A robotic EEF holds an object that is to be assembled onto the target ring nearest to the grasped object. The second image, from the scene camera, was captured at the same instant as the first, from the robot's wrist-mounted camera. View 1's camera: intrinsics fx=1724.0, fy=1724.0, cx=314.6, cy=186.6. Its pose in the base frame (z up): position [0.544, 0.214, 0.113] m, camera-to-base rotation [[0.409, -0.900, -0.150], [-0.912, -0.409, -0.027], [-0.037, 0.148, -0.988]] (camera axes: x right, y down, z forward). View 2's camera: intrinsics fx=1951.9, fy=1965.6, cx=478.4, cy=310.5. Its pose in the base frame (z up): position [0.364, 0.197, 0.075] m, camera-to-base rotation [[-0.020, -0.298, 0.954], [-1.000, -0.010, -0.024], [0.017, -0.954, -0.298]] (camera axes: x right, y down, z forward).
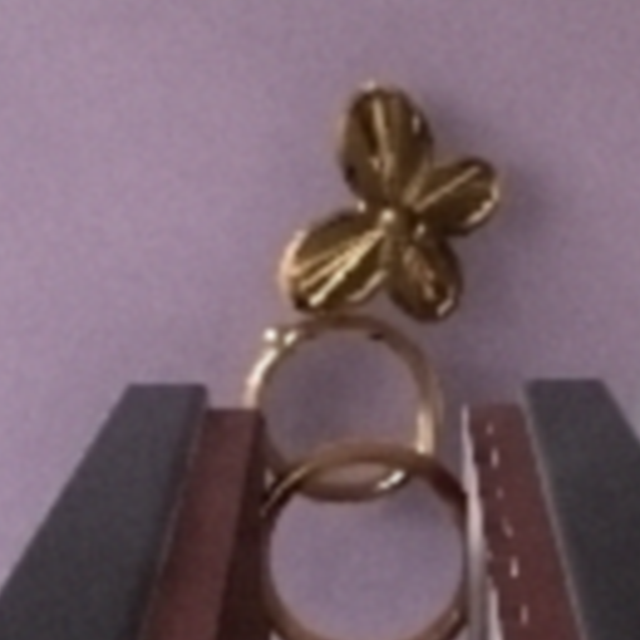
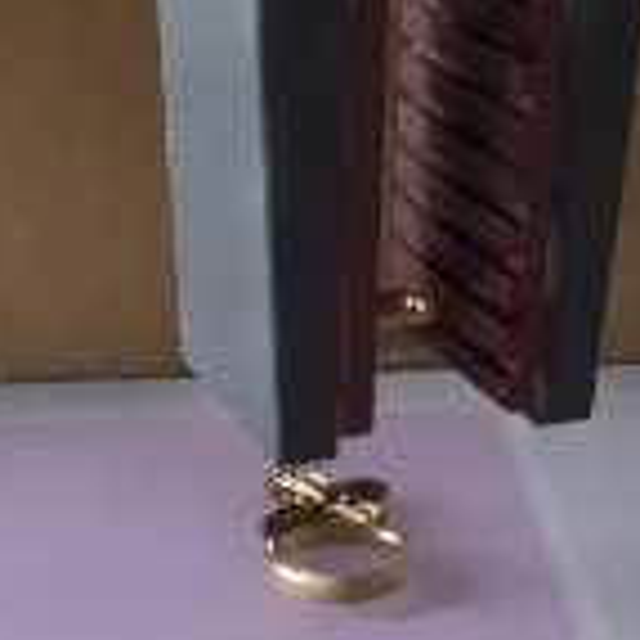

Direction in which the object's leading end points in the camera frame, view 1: [0.03, -0.15, 0.99]
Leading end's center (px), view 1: x=372, y=546
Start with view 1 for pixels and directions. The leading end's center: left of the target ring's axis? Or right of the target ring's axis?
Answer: Right
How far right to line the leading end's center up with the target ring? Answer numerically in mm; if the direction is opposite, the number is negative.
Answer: -2.4
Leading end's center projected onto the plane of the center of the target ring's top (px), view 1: x=373, y=441
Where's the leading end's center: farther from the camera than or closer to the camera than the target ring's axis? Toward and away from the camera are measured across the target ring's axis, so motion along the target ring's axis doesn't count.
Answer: Farther
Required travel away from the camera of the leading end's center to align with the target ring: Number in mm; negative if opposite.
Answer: -1.9
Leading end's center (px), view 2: x=371, y=336
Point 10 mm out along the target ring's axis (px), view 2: x=336, y=436
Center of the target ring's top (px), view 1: x=337, y=410
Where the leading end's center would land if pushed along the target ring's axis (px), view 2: x=371, y=553
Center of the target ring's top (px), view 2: x=337, y=548
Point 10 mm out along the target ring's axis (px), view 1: x=333, y=458
